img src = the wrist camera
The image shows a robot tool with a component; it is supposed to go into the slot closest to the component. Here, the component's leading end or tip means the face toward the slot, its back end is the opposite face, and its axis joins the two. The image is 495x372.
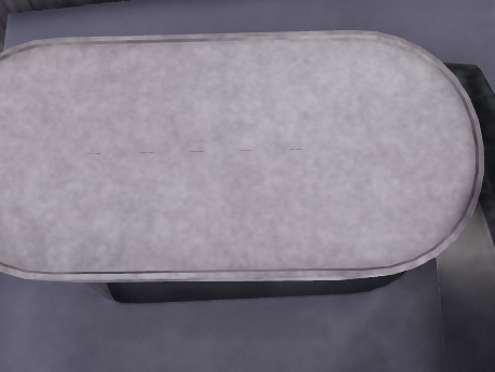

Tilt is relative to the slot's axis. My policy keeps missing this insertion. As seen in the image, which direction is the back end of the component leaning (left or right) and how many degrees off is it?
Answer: Right, 9 degrees
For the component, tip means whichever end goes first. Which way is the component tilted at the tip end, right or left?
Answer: Left
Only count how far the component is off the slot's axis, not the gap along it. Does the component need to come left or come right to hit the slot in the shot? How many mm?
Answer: Left, 0.6 mm
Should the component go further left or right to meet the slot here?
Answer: left
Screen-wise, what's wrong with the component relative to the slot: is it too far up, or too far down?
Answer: It's too far down on the screen.
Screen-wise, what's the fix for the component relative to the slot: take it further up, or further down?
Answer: Take it further up on the screen.
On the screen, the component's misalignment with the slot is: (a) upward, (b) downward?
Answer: (b) downward
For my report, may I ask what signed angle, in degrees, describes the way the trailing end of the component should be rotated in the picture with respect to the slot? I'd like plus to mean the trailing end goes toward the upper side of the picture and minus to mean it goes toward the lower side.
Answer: +12°
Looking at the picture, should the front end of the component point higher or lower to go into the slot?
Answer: lower
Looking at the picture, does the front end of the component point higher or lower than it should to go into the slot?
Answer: higher
